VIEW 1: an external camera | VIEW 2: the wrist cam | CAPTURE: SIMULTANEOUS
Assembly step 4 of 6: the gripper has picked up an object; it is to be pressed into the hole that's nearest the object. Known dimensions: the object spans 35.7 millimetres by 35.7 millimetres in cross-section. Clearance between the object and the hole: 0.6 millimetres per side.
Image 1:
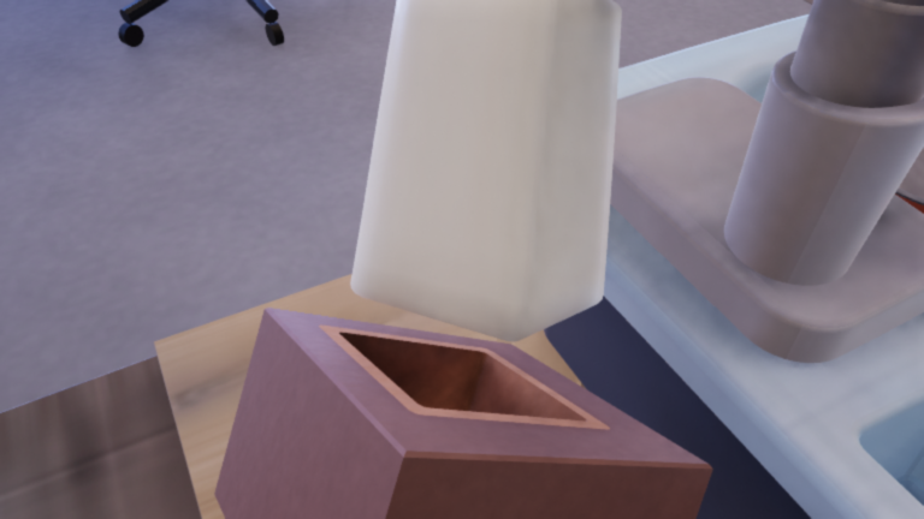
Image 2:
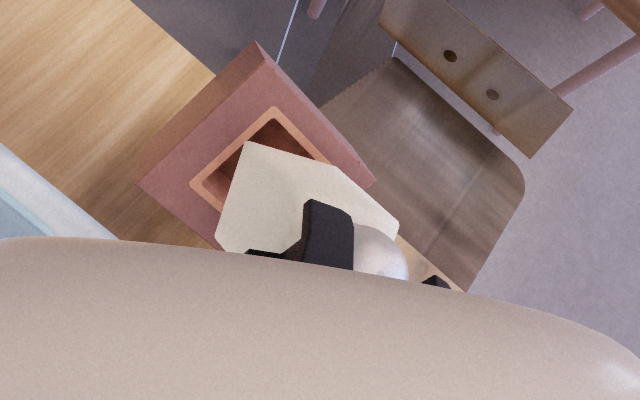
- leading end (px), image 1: (480, 301)
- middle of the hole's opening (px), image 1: (458, 374)
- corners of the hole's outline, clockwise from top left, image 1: (336, 331), (484, 351), (590, 421), (421, 407)
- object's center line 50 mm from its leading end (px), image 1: (511, 27)
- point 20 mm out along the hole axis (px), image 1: (489, 275)
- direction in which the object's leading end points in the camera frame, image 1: [-0.10, 0.97, 0.22]
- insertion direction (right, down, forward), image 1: [-0.28, 0.95, 0.11]
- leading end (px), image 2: (275, 200)
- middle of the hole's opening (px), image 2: (270, 183)
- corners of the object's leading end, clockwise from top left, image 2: (243, 139), (335, 166), (304, 255), (213, 236)
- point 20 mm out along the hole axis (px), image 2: (277, 206)
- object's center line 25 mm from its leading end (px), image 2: (298, 223)
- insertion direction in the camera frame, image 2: [-0.20, -0.43, 0.88]
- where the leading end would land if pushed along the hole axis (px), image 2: (271, 183)
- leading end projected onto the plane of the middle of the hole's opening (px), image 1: (458, 374)
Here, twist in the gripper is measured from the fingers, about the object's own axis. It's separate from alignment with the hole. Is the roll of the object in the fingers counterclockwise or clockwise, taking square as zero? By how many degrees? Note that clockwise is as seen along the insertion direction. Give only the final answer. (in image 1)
counterclockwise, 18°
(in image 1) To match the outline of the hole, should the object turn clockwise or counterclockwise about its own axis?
clockwise
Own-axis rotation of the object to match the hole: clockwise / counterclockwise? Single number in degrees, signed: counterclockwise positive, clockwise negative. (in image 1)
-27
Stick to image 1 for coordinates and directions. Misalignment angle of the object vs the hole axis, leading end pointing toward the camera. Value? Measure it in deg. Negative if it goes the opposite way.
-7
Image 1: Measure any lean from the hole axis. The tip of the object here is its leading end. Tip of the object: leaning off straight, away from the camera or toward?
Away
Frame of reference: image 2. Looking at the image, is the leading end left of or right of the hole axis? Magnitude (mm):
right, 0.1 mm
